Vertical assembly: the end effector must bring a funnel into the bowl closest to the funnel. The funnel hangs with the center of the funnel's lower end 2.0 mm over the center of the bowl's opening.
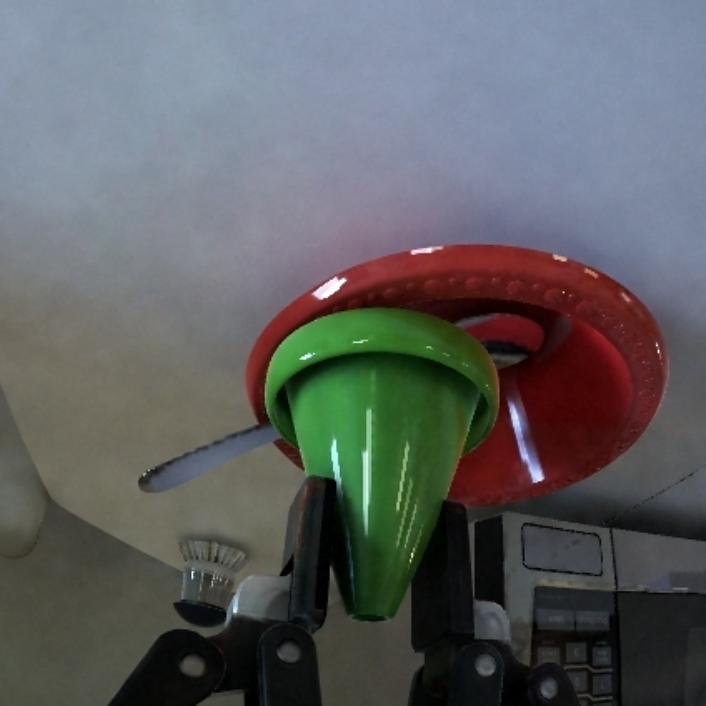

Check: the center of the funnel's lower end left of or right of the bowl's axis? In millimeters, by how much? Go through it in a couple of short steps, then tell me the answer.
Leading end at (382,386), bowl at (458,429)
Gap along the axis ≈ 2.0 mm
Pushed straight in, it lands at (383,381)
Its miss has a component of 75.7 px left
Scale that way ≈ 3.04 px/mm
Offset = 75.7 / 3.04 = 24.9 mm
Answer: Left, 24.9 mm
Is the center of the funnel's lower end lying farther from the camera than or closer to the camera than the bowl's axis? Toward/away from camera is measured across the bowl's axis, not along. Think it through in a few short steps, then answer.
Leading end at (382,386), bowl at (458,429)
Gap along the axis ≈ 2.0 mm
Pushed straight in, it lands at (383,381)
Its miss has a component of 47.7 px closer to the camera
Scale that way ≈ 1.7 px/mm
Offset = 47.7 / 1.7 = 28.1 mm
Answer: Closer
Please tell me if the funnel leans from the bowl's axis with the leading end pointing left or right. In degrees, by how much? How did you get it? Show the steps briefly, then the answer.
Leading end at (382,386)
50 mm back along its center line: (375,544)
If it were straight, that would be at (371,544)
The difference has a component of 3.8 px right
At about 3.89 px/mm, that's 3.8 / 3.89 = 1.0 mm
Its back end leans asin(1.0 / 50) = 1° that way, so its leading end points left
Answer: Left, 1°
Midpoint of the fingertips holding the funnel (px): (375,503)
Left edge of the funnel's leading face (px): (271,388)
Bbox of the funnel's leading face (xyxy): [269, 304, 496, 444]
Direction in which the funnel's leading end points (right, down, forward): [0.11, -0.79, 0.61]
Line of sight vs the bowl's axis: 59°
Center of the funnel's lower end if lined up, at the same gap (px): (458,434)
